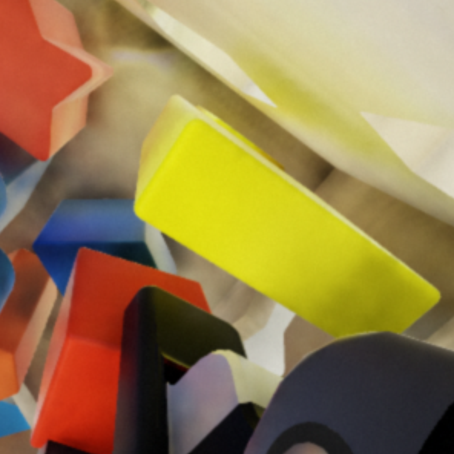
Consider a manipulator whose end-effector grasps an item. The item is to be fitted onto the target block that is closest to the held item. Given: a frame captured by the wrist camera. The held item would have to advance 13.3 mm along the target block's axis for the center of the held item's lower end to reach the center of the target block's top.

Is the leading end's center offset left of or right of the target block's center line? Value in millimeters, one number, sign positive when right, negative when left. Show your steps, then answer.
Leading end at [123, 312], target block at [114, 289]
Gap along the axis ≈ 13.3 mm
Pushed straight on, it lands at [125, 286]
Its miss has a component of 10.9 px right
Scale that way ≈ 3.57 px/mm
Offset = 10.9 / 3.57 = 3.1 mm
Answer: +3.1
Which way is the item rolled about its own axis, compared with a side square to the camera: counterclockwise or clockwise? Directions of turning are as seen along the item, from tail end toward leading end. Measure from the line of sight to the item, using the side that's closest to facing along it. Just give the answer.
clockwise
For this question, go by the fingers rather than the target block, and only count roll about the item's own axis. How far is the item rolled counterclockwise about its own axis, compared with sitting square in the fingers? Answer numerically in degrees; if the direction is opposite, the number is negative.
+13
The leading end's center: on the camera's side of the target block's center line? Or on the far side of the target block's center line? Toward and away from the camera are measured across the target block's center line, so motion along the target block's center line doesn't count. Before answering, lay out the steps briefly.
Leading end at [123, 312], target block at [114, 289]
Gap along the axis ≈ 13.3 mm
Pushed straight on, it lands at [125, 286]
Its miss has a component of 4.3 px towards the camera
Scale that way ≈ 3.08 px/mm
Offset = 4.3 / 3.08 = 1.4 mm
Answer: camera's side
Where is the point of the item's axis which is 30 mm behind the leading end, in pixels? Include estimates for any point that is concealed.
[115, 407]
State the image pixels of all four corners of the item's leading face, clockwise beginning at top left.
[78, 243], [202, 281], [159, 368], [50, 340]
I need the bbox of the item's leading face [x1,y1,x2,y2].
[50, 243, 202, 368]
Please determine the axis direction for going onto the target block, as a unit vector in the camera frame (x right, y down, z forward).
[0.00, -0.47, 0.88]
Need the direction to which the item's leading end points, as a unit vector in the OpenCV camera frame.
[-0.01, -0.49, 0.87]
